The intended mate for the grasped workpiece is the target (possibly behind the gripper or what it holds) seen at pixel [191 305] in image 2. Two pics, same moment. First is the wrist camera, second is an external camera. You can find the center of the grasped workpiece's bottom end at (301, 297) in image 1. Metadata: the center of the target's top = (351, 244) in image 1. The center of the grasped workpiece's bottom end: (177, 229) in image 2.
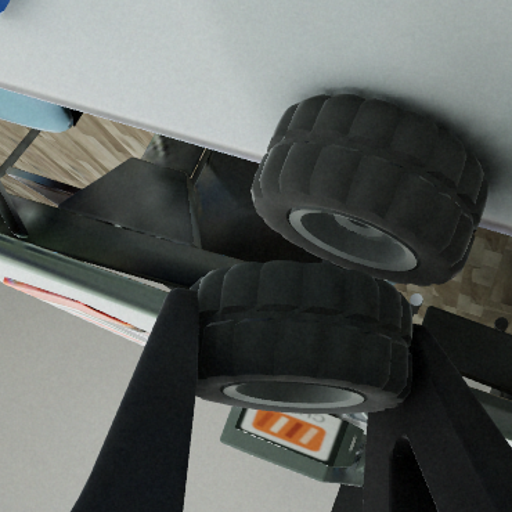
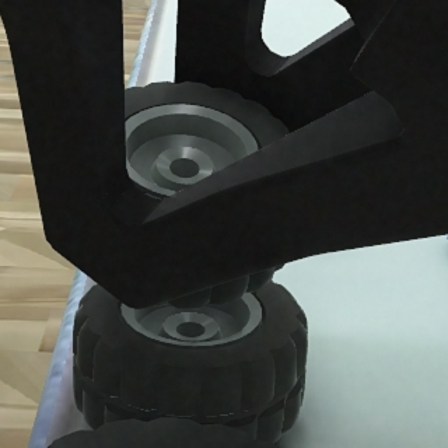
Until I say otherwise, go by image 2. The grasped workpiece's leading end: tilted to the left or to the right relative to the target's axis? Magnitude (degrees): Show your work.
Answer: Leading end at (177, 229)
10 mm back along its center line: (184, 171)
If it were straight, that would be at (180, 157)
The difference has a component of 4.4 px to the right
At about 7.88 px/mm, that's 4.4 / 7.88 = 0.6 mm
Its tail end leans asin(0.6 / 10) = 3° that way, so its leading end points to the left
Answer: Left, 3 degrees
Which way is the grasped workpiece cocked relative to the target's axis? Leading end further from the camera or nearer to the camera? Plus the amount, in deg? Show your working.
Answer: If it were straight, the grasped workpiece would be seen about 65° from end-on
It's seen about 46° from end-on
Its tail end leans 65 - 46 = 19° nearer to the camera, so its leading end points further from the camera
Answer: Further, 19 degrees
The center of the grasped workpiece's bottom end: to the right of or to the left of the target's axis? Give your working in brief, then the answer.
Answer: Leading end at (177, 229), target at (191, 305)
Gap along the axis ≈ 8.5 mm
Pushed straight on, it lands at (175, 287)
Its miss has a component of 17.0 px to the left
Scale that way ≈ 7.64 px/mm
Offset = 17.0 / 7.64 = 2.2 mm
Answer: Left
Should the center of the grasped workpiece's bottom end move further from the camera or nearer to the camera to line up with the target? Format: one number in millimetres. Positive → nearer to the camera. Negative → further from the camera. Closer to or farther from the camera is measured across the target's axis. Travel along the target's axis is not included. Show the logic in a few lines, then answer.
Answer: Image 2: leading end at (177, 229), target at (191, 305)
Image 1: leading end at (301, 297), target at (351, 244)
Let g be the gap along the axis, d the offset away from image 2's camera, and s the offset to the right in image 2
s ≈ -2.2 mm
In image 2 it looks 9.6 mm out along the axis: 0.87 g + 0.49 d = 9.6
In image 1 it looks -3.9 mm across the axis (right is positive): -0.97 d - 0.25 s = -3.9
Solving: g = 8.5 mm, d = 4.6 mm
Answer: 4.6
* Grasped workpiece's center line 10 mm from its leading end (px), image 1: (295, 369)
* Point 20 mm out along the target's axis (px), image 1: (297, 385)
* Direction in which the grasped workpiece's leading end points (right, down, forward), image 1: [0.05, -0.95, 0.31]
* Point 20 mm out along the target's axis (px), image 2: (198, 160)
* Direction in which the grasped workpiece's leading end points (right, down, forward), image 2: [-0.08, 0.82, 0.56]
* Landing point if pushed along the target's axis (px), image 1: (323, 241)
